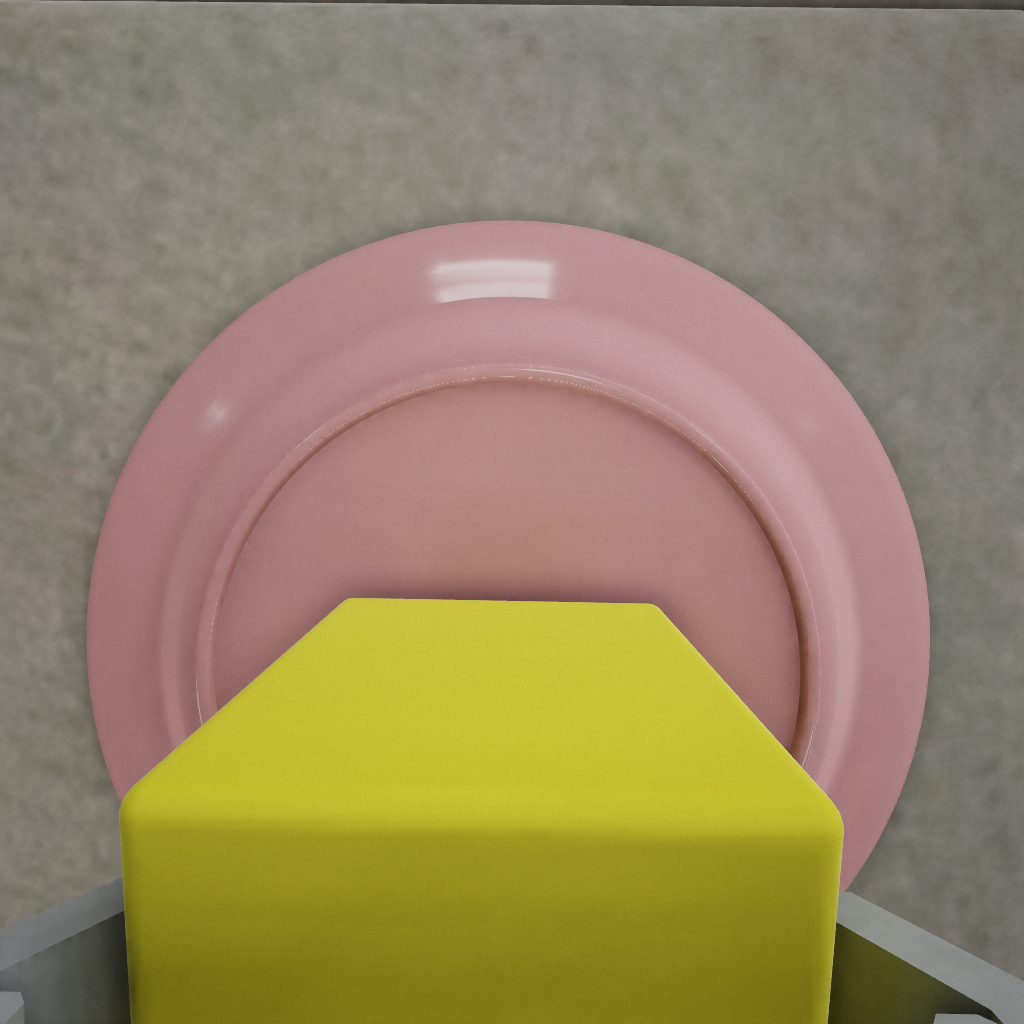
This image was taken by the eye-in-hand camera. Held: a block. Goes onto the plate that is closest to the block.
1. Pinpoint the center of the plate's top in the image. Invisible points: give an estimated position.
(508, 676)
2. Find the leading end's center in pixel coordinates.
(498, 751)
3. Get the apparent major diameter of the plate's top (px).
593 px
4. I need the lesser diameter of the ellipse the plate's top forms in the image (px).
583 px
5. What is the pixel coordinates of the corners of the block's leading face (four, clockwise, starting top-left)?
(343, 595), (658, 602), (644, 899), (347, 892)
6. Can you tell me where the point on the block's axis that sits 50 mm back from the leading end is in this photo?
(483, 996)
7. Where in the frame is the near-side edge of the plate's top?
(522, 377)
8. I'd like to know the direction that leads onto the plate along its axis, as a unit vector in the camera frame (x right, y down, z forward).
[0.00, -0.03, 1.00]
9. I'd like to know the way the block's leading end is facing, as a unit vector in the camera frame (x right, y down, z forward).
[0.01, -0.11, 0.99]
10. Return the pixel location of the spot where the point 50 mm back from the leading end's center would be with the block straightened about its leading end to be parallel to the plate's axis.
(486, 963)
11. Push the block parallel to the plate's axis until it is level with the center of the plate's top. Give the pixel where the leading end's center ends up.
(499, 740)
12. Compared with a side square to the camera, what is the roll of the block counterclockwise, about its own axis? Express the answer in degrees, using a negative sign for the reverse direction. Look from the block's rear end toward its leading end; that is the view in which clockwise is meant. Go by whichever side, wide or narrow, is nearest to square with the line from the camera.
2
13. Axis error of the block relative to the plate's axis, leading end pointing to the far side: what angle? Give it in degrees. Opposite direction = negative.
-4
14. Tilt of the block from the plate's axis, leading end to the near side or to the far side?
Near side
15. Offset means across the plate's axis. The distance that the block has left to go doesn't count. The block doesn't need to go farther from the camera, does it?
No, it doesn't.
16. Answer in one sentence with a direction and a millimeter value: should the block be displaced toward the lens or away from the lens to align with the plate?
It should be displaced 13.0 mm toward the lens.
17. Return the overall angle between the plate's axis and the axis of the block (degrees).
4°
